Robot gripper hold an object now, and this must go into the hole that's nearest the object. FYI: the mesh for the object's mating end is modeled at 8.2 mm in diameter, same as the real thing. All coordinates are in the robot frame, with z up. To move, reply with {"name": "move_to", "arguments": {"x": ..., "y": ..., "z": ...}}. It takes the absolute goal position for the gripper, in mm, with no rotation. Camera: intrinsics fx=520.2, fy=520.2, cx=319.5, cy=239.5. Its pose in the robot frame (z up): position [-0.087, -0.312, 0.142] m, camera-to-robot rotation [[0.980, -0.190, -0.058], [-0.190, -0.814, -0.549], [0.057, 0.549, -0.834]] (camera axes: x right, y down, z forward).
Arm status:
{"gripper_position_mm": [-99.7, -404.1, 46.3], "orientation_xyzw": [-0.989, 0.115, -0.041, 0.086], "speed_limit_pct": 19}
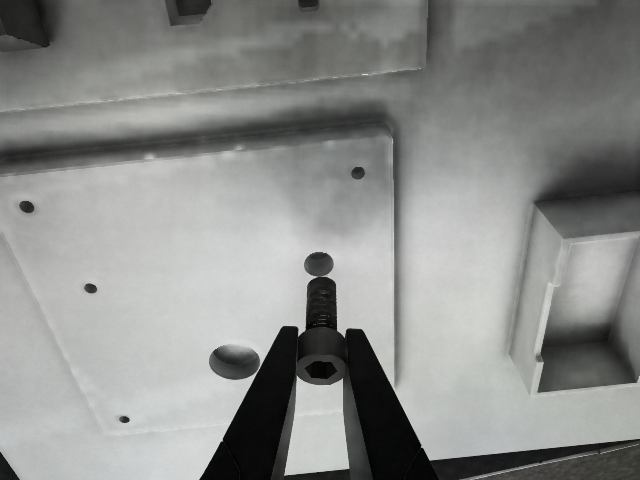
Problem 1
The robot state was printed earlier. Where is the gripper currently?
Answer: [-99.7, -404.1, 46.3]

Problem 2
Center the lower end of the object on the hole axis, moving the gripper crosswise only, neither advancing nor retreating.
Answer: {"name": "move_to", "arguments": {"x": -100.1, "y": -406.0, "z": 46.3}}
